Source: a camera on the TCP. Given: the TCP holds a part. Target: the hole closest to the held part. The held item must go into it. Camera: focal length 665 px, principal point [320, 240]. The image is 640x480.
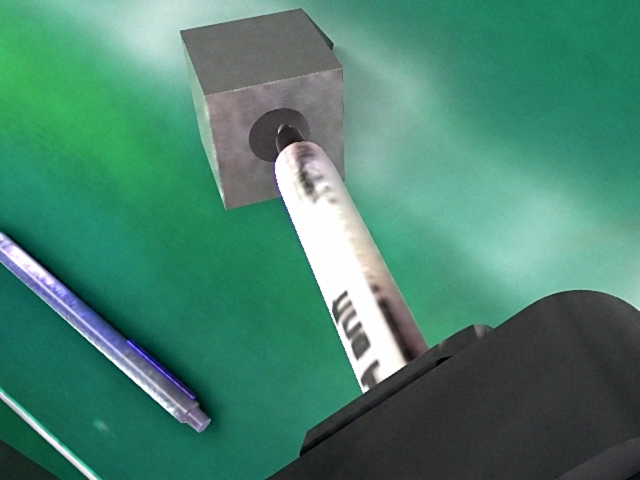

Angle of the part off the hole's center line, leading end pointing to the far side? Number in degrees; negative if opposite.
1
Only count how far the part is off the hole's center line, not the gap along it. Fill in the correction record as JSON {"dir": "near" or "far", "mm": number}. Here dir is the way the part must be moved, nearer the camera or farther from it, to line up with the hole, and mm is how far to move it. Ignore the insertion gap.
{"dir": "far", "mm": 4.4}
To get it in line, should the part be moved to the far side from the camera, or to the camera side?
To the far side from the camera, 4.4 mm.
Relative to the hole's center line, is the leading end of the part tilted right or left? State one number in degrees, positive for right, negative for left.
1
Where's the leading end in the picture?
[283, 126]
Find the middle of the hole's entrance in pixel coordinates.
[279, 135]
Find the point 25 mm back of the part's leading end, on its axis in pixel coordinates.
[306, 176]
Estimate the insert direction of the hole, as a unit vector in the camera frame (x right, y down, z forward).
[-0.31, -0.66, 0.69]
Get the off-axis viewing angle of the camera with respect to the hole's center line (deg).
37
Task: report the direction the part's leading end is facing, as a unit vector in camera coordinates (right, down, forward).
[-0.29, -0.66, 0.69]
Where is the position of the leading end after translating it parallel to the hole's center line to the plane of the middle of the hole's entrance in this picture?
[280, 122]
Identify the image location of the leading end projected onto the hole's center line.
[281, 140]
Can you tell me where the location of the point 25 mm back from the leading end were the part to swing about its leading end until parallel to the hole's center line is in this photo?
[308, 175]
